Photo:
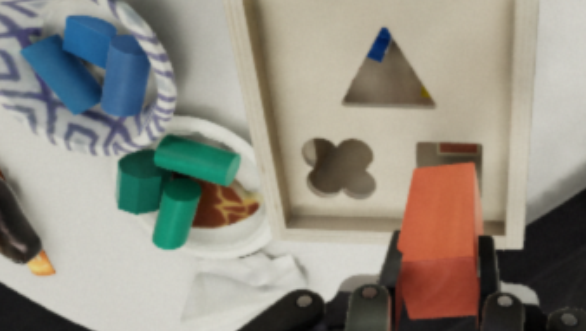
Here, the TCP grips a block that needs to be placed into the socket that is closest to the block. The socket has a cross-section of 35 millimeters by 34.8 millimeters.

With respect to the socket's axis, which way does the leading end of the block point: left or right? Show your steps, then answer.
Leading end at (448, 189)
50 mm back along its center line: (442, 269)
If it were straight, that would be at (439, 268)
The difference has a component of 3.5 px right
At about 2.63 px/mm, that's 3.5 / 2.63 = 1.3 mm
Its tail end leans asin(1.3 / 50) = 1° that way, so its leading end points left
Final answer: Left

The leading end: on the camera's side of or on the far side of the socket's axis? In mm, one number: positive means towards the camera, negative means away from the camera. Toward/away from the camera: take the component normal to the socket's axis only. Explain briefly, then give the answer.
Leading end at (448, 189), socket at (449, 171)
Gap along the axis ≈ 26.7 mm
Pushed straight in, it lands at (452, 159)
Its miss has a component of 12.1 px towards the camera
Scale that way ≈ 1.59 px/mm
Offset = 12.1 / 1.59 = 7.6 mm
Final answer: 7.6

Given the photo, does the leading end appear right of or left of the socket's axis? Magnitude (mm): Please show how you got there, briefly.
Leading end at (448, 189), socket at (449, 171)
Gap along the axis ≈ 26.7 mm
Pushed straight in, it lands at (452, 159)
Its miss has a component of 1.2 px right
Scale that way ≈ 1.89 px/mm
Offset = 1.2 / 1.89 = 0.6 mm
Final answer: 0.6 mm right

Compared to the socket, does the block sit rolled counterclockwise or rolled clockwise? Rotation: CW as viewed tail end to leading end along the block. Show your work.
Across its leading end, its midline runs from (418, 193) to (478, 186)
Matched to the socket, that would run from (418, 189) to (478, 190)
So it's rolled about 9° counterclockwise
Final answer: Counterclockwise

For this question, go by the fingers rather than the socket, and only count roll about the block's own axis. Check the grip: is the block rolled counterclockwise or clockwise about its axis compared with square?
Counterclockwise
